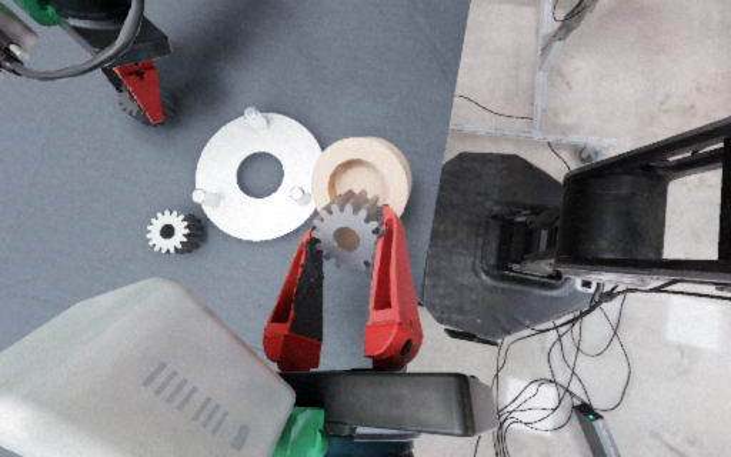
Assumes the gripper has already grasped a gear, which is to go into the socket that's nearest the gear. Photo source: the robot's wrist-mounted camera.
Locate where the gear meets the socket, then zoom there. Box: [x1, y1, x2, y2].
[300, 120, 460, 280]
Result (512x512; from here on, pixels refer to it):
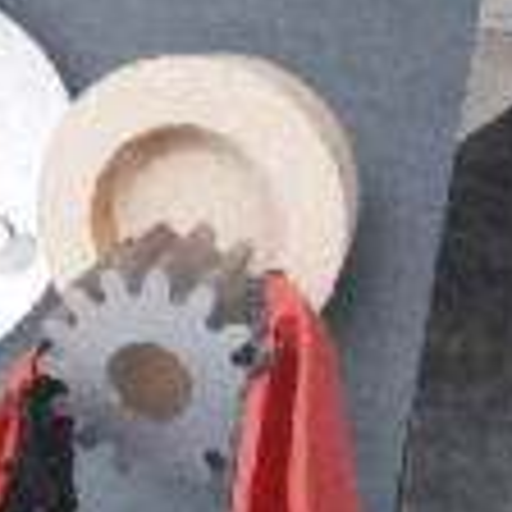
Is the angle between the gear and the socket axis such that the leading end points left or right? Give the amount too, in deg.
4° right
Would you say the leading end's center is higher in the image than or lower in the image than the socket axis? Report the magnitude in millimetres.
14 mm lower
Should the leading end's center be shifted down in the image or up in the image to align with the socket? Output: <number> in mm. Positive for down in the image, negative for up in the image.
-14
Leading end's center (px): (196, 323)
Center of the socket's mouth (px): (183, 226)
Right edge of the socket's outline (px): (282, 231)
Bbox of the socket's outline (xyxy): [88, 124, 281, 321]
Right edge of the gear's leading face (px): (303, 334)
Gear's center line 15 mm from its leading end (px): (170, 356)
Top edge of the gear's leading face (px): (192, 217)
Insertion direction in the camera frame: [0.24, -0.34, 0.91]
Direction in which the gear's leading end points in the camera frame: [0.30, -0.42, 0.86]
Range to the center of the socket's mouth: 18.3 cm
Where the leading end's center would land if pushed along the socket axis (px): (224, 289)
